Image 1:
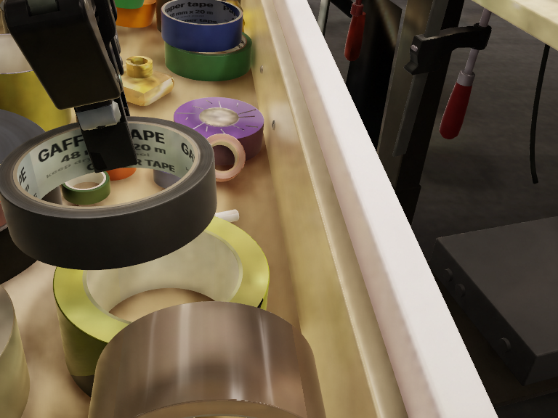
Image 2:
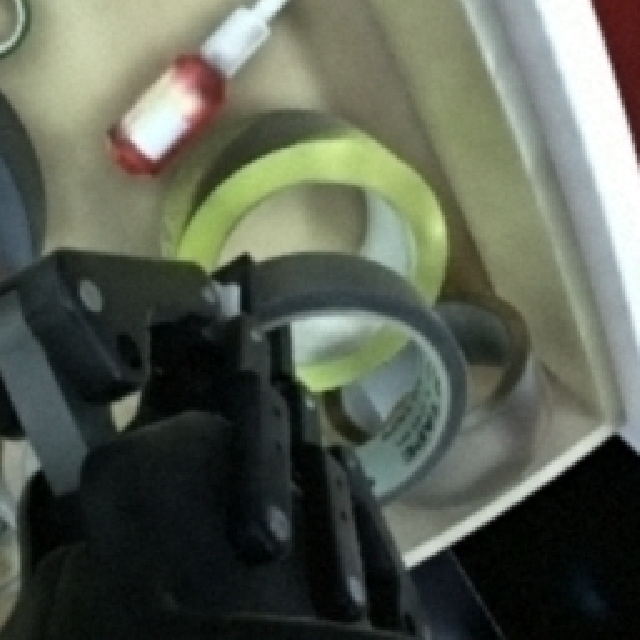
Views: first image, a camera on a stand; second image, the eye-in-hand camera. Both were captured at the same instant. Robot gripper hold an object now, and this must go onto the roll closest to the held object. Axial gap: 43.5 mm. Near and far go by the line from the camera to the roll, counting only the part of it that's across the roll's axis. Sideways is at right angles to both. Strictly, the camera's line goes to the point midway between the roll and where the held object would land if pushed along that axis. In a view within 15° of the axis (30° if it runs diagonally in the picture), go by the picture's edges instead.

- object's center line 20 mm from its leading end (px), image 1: (109, 169)
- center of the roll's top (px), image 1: (164, 269)
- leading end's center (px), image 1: (116, 207)
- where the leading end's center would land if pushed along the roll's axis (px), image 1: (123, 277)
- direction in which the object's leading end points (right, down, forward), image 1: [0.00, 0.84, 0.55]
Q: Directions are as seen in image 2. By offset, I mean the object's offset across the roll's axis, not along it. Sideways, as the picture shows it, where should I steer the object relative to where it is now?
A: Further right
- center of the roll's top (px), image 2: (317, 278)
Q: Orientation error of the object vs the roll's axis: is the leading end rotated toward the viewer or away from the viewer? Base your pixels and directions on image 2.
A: away
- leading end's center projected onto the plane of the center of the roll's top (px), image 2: (276, 314)
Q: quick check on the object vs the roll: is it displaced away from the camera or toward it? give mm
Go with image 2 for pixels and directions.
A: away from the camera, 6.4 mm
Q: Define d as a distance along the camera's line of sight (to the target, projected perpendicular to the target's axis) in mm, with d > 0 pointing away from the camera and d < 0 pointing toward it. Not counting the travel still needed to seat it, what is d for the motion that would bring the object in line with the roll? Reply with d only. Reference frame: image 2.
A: -6.4
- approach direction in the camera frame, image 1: [-0.08, 0.81, 0.59]
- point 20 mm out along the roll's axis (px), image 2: (332, 303)
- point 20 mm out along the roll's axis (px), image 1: (163, 239)
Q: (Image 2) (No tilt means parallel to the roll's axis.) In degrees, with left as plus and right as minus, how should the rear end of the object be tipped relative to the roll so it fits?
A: -4.0°
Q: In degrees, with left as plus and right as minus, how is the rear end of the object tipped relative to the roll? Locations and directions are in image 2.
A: +4.0°
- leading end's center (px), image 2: (306, 379)
